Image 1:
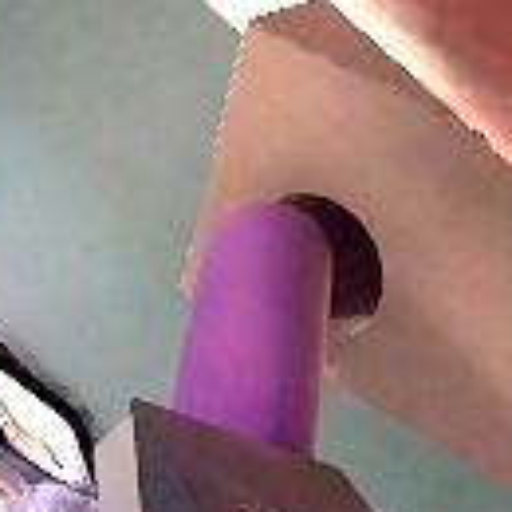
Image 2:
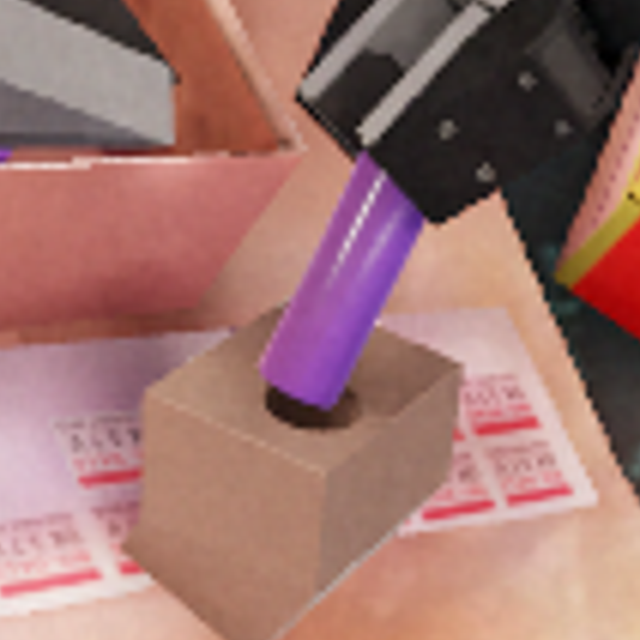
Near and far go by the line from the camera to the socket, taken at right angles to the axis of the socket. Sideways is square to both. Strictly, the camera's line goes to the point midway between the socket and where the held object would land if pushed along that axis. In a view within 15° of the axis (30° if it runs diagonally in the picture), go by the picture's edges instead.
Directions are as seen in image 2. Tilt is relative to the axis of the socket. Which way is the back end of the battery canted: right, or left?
It's canted right.
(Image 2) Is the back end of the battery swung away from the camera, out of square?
Yes
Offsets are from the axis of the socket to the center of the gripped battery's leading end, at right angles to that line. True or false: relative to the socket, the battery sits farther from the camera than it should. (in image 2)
False
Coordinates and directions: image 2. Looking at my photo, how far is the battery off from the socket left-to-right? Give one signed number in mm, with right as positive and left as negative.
-4.2 mm
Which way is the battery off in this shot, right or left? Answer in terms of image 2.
It's off to the left.
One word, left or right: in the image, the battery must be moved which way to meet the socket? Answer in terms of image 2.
right
